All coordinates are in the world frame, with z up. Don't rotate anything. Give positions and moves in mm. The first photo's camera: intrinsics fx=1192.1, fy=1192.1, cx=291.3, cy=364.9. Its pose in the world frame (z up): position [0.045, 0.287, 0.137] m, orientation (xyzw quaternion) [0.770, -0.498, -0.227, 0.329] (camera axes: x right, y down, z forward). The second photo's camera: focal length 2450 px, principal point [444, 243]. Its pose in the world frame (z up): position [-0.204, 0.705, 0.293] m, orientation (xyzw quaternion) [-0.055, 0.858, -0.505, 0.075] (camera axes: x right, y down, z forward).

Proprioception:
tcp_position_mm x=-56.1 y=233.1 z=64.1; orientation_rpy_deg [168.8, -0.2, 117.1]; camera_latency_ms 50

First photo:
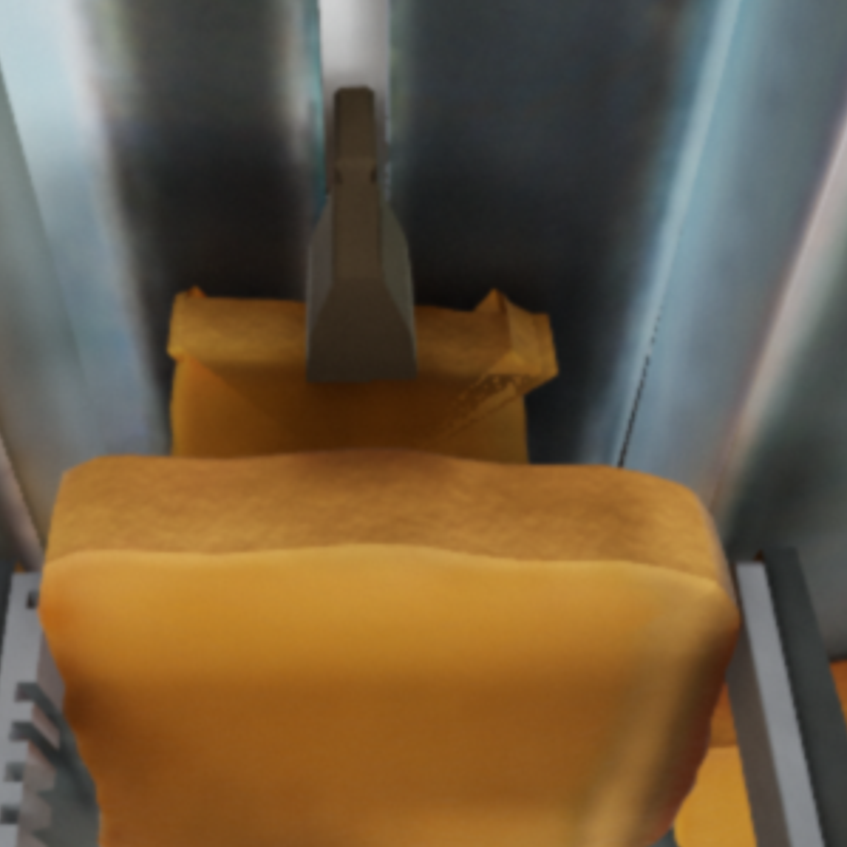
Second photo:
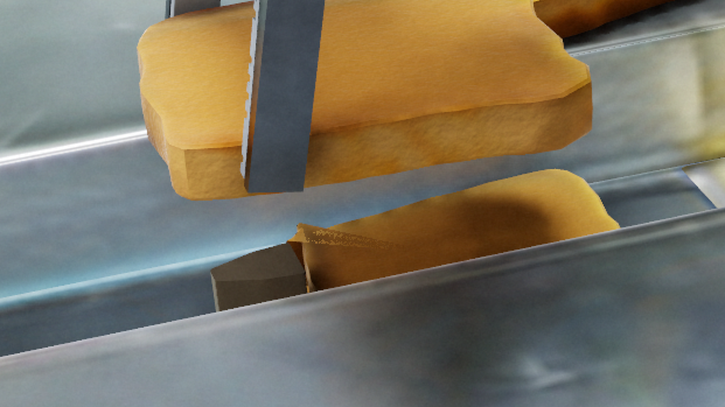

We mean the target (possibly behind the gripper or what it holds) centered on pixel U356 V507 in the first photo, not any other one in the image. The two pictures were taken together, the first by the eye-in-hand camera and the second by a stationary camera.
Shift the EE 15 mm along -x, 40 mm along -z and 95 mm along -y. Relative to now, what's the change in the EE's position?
x=-15.0 y=-95.0 z=-40.0
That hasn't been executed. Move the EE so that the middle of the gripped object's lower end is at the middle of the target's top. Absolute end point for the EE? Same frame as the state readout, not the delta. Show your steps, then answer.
Now at x=-56.1 y=233.1 z=64.1
Move by x=-21.2 y=-7.0 z=-41.3
x: -56.1 - 21.2 = -77.3
y: 233.1 - 7.0 = 226.1
z: 64.1 - 41.3 = 22.8
=> x=-77.3 y=226.1 z=22.8
